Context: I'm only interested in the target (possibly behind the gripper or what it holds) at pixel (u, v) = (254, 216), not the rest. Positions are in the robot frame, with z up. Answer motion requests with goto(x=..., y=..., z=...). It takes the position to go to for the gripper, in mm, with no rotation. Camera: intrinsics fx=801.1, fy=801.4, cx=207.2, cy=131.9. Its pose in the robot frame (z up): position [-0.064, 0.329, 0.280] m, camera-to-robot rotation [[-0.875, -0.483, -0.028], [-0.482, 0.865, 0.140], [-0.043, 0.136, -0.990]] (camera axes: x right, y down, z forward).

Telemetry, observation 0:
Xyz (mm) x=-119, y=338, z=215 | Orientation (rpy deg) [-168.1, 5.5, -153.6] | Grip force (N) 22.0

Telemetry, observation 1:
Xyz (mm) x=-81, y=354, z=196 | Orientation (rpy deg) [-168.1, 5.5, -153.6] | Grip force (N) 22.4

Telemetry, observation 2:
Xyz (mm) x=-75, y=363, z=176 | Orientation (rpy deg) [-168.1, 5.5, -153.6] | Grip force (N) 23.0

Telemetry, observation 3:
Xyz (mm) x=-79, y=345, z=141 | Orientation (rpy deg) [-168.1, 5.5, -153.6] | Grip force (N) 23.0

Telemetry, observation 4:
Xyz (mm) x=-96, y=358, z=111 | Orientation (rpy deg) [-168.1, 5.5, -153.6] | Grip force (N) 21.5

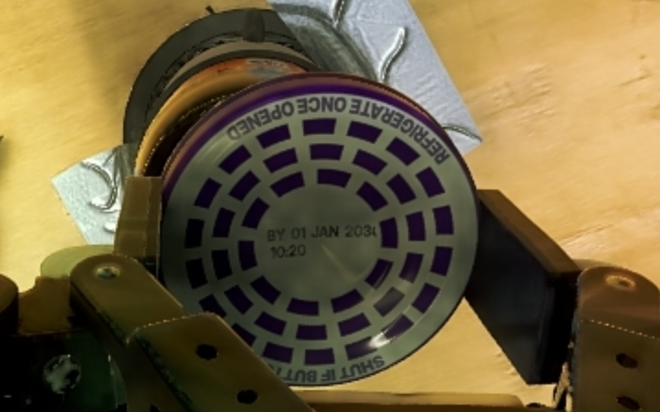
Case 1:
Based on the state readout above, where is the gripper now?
x=-96, y=358, z=111
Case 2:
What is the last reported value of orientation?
[-168.1, 5.5, -153.6]
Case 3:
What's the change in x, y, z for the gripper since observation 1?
x=-15, y=4, z=-85
